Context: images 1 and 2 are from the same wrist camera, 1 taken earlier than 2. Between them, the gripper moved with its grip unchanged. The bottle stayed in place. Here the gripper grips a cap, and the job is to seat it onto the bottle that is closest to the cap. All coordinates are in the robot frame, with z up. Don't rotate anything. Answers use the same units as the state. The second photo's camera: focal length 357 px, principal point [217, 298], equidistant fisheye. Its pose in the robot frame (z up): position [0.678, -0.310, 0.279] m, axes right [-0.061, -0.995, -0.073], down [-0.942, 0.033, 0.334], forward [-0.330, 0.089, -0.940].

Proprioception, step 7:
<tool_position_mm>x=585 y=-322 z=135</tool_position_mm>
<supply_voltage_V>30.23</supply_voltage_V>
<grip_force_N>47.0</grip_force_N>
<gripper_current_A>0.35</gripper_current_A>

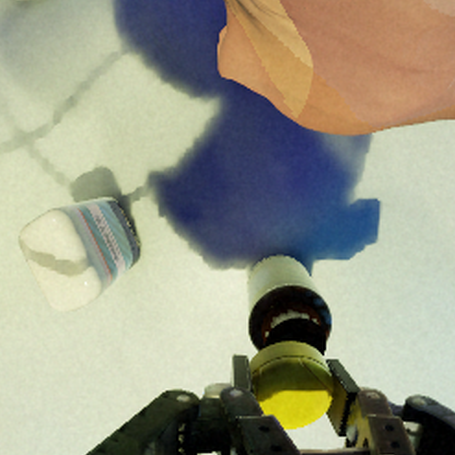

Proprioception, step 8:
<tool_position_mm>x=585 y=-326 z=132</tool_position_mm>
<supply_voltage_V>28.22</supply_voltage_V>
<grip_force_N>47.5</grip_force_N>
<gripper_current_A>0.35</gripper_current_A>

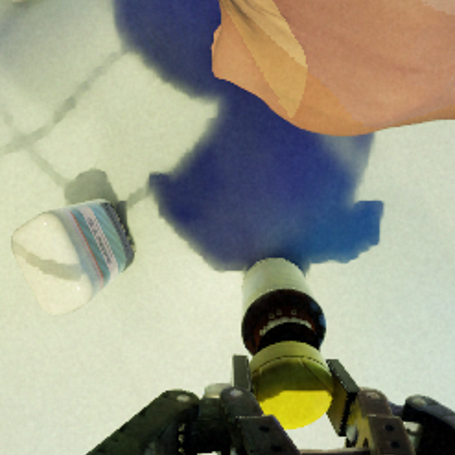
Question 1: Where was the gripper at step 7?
x=585 y=-322 z=135
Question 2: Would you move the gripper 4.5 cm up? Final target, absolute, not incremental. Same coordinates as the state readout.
x=585 y=-326 z=177
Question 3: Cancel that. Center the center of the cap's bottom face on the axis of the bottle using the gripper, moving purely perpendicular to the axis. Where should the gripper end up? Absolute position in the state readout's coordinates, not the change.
x=589 y=-329 z=132
